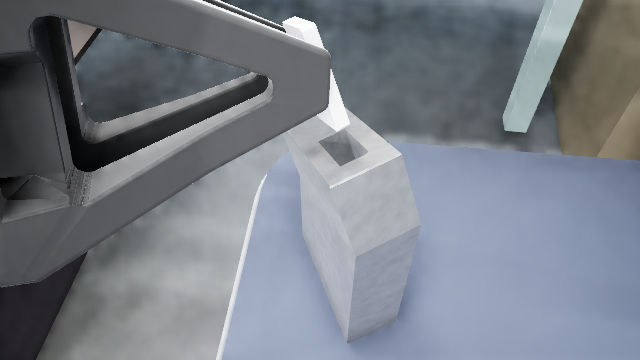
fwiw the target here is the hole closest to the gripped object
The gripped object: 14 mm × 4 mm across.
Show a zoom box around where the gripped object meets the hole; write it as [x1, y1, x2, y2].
[180, 0, 450, 270]
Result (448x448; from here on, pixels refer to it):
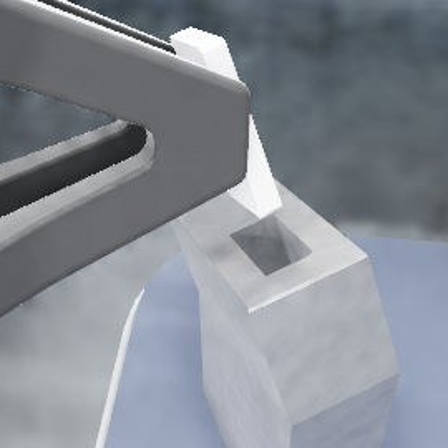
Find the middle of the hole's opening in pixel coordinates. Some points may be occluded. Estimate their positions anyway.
[269, 243]
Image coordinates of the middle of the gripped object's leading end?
[255, 201]
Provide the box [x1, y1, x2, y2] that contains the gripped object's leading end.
[228, 184, 285, 220]
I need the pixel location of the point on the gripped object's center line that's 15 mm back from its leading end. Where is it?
[225, 117]
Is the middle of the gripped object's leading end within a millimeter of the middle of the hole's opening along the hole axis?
No
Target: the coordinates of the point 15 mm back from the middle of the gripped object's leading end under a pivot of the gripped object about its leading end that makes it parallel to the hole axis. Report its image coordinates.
[226, 116]
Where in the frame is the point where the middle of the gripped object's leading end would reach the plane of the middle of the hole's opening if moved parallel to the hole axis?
[271, 248]
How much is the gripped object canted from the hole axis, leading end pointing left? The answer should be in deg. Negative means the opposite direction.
-1
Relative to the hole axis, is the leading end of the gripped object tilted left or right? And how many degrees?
1° right
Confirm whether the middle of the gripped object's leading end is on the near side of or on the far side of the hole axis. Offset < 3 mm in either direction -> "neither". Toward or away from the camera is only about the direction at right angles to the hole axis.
neither
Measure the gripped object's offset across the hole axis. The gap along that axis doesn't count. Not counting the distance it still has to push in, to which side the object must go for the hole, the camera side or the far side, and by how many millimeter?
To the far side, 1.8 mm.
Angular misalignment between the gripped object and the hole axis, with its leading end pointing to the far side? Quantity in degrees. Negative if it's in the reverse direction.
1
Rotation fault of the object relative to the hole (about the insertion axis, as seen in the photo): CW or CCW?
CCW
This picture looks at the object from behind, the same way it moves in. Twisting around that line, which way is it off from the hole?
Counterclockwise.
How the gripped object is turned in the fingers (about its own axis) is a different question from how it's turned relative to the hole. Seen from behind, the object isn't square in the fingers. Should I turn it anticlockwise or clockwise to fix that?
clockwise
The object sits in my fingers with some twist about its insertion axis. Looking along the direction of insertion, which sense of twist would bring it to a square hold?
Clockwise
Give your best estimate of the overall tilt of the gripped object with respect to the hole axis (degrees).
1
